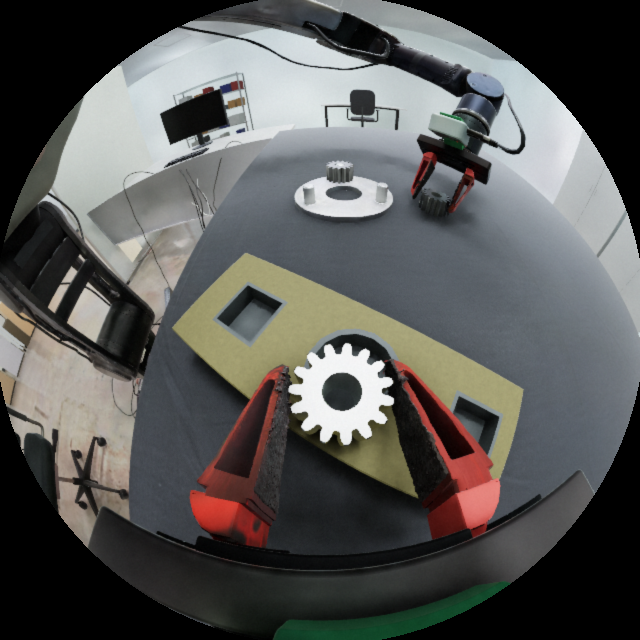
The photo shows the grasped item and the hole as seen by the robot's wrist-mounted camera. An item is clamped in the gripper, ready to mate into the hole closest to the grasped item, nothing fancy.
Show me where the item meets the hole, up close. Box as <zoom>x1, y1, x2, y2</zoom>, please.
<zoom>180, 270, 450, 540</zoom>
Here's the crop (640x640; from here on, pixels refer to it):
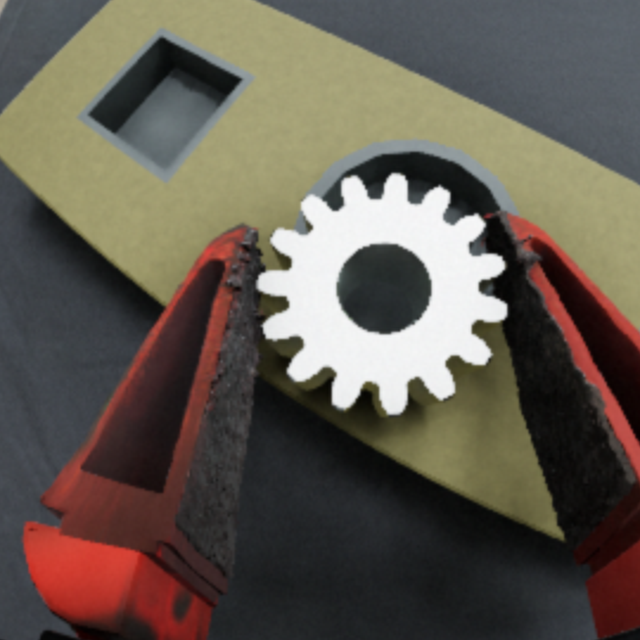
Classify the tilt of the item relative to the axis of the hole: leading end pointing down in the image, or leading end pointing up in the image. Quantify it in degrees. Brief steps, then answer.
Leading end at (376, 316)
20 mm back along its center line: (382, 294)
If it were straight, that would be at (379, 295)
The difference has a component of 0.4 px up in the image
At about 5.6 px/mm, that's 0.4 / 5.6 = 0.1 mm
Its top leans asin(0.1 / 20) = 0° that way
Final answer: 0°
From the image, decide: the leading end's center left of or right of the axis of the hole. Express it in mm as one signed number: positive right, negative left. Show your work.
Leading end at (376, 316), hole at (410, 241)
Gap along the axis ≈ 0.8 mm
Pushed straight in, it lands at (376, 316)
Its miss has a component of 37.1 px left
Scale that way ≈ 4.69 px/mm
Offset = 37.1 / 4.69 = 7.9 mm
Final answer: -7.9
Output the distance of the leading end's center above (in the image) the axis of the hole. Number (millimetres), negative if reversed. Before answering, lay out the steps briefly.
Leading end at (376, 316), hole at (410, 241)
Gap along the axis ≈ 0.8 mm
Pushed straight in, it lands at (376, 316)
Its miss has a component of 73.8 px down in the image
Scale that way ≈ 4.48 px/mm
Offset = 73.8 / 4.48 = 16.5 mm
Final answer: -16.5
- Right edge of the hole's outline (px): (510, 236)
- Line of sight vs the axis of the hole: 19°
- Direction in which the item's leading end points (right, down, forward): [0.03, 0.53, 0.85]
